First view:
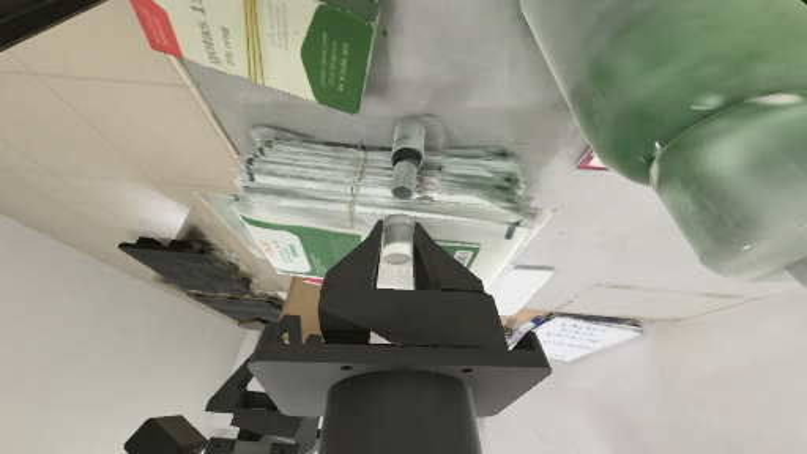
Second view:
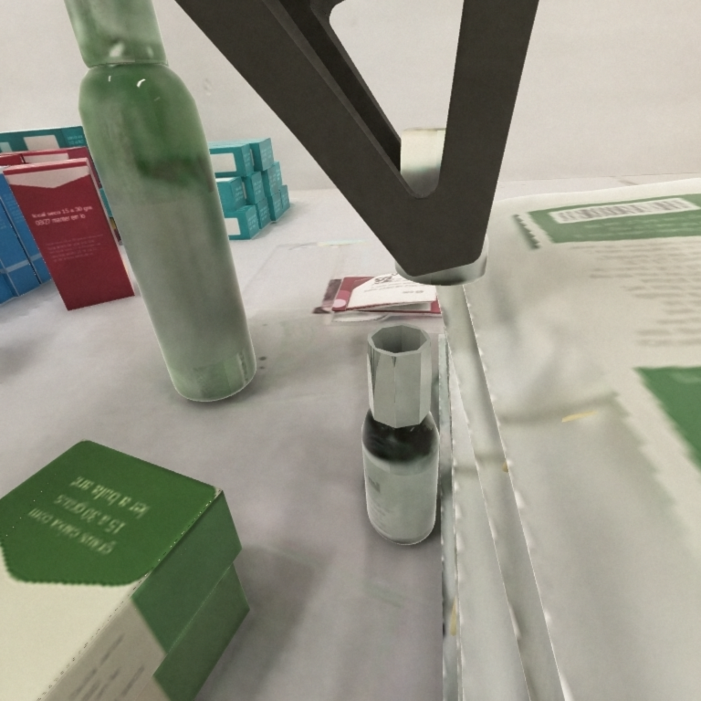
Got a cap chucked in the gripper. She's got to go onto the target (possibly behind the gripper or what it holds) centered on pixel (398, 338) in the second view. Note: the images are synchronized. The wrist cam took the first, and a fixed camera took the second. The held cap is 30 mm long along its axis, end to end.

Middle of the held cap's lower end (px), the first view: (399, 221)
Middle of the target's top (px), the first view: (402, 192)
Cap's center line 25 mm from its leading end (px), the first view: (397, 253)
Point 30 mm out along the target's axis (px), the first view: (398, 227)
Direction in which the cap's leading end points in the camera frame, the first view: [0.04, -0.83, 0.55]
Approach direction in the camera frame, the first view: [0.08, -0.83, 0.56]
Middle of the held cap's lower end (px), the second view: (439, 270)
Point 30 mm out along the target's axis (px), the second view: (397, 221)
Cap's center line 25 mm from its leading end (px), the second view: (444, 152)
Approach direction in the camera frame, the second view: [0.07, 0.85, 0.52]
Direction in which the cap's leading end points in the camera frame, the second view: [0.06, 0.87, 0.49]
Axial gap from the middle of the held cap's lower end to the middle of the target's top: 18.6 mm
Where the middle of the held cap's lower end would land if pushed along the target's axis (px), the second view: (436, 339)
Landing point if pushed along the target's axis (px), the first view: (401, 201)

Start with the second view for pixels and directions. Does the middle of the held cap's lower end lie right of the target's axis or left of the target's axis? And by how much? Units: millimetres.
Right, 9.6 mm

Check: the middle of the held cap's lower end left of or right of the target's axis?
Right

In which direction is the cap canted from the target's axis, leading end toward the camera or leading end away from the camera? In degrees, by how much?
Toward, 2°

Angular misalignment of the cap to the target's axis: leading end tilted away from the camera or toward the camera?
Toward

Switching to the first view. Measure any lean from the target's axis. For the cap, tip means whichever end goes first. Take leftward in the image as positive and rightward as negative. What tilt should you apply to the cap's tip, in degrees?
-2°

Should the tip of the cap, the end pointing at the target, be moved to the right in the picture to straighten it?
Yes
